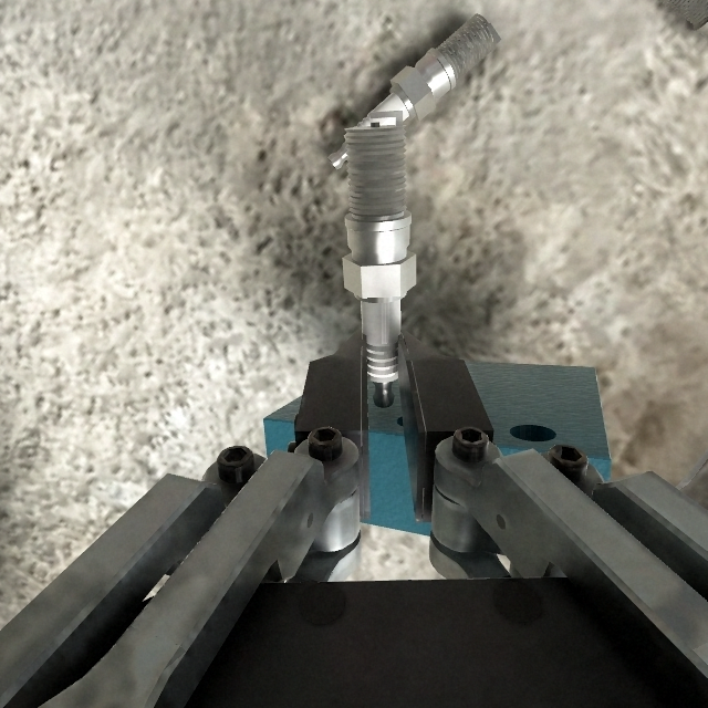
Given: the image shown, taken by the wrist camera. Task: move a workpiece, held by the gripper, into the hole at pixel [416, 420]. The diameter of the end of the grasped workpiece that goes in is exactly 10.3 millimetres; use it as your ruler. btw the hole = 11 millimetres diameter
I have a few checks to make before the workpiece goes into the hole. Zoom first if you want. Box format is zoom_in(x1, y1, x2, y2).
zoom_in(320, 290, 490, 460)
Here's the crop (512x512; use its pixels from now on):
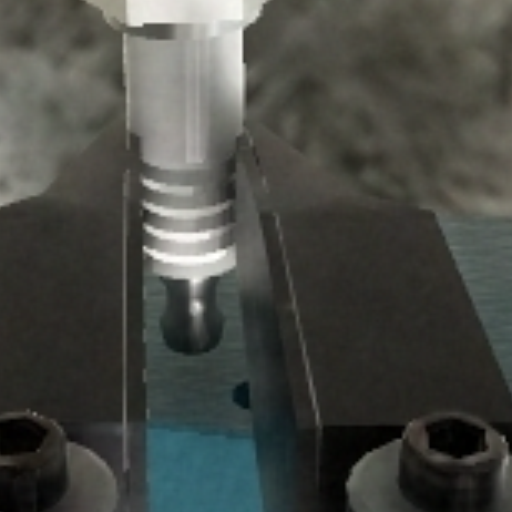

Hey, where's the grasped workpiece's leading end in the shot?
(192, 338)

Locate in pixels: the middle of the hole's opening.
(290, 394)

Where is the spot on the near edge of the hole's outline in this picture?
(293, 416)

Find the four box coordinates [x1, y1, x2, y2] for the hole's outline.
[230, 373, 351, 416]

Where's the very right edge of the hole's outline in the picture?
(351, 392)

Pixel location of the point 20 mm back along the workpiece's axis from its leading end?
(186, 155)

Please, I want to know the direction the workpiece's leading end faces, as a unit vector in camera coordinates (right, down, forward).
[0.06, 0.88, 0.47]

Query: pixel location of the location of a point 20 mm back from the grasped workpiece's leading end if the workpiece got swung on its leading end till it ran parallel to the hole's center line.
(183, 136)

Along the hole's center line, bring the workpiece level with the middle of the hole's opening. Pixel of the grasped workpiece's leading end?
(193, 369)

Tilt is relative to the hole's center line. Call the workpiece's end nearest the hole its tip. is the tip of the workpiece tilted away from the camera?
yes

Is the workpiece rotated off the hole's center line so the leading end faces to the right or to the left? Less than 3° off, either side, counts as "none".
none

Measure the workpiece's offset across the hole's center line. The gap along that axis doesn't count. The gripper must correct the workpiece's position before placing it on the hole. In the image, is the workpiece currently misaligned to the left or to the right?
To the left

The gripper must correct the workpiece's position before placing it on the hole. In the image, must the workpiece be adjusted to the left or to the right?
To the right

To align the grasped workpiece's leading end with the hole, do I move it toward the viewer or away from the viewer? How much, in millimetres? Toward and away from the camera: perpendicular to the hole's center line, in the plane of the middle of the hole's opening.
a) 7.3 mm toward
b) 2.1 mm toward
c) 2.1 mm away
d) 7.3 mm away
a

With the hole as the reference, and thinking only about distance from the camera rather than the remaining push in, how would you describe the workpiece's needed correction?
Closer to the camera
